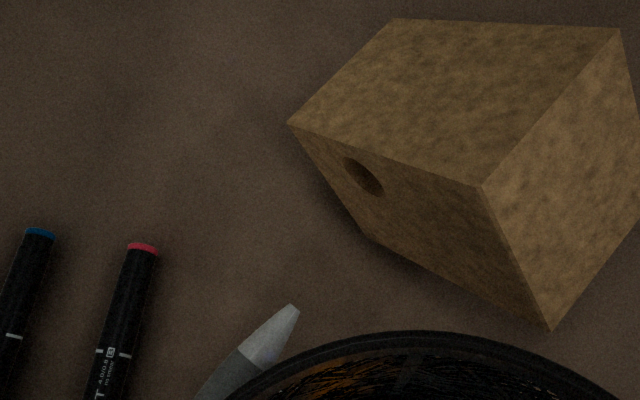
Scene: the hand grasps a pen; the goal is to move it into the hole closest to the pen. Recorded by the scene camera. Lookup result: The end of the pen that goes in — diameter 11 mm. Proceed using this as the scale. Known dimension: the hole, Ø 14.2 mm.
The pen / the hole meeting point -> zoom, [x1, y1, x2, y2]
[160, 60, 500, 400]
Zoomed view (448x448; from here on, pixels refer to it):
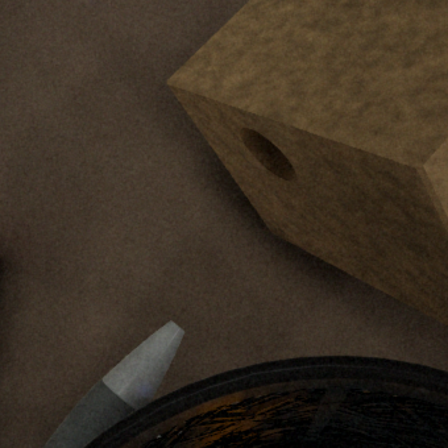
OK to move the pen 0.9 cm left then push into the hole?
Not yet. Swing the pen's back end 4 degrees left and 4 degrees closer to the camera, pivoting on its leading end. Then make that move, and slide it straight in.
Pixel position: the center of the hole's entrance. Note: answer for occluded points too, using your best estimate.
(267, 155)
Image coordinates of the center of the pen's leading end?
(178, 325)
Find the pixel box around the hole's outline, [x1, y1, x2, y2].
[240, 128, 296, 181]
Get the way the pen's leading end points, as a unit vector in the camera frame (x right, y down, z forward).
[0.62, -0.76, 0.16]
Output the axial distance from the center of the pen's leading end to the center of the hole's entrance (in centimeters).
3.5 cm
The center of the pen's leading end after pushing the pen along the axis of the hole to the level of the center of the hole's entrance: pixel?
(303, 189)
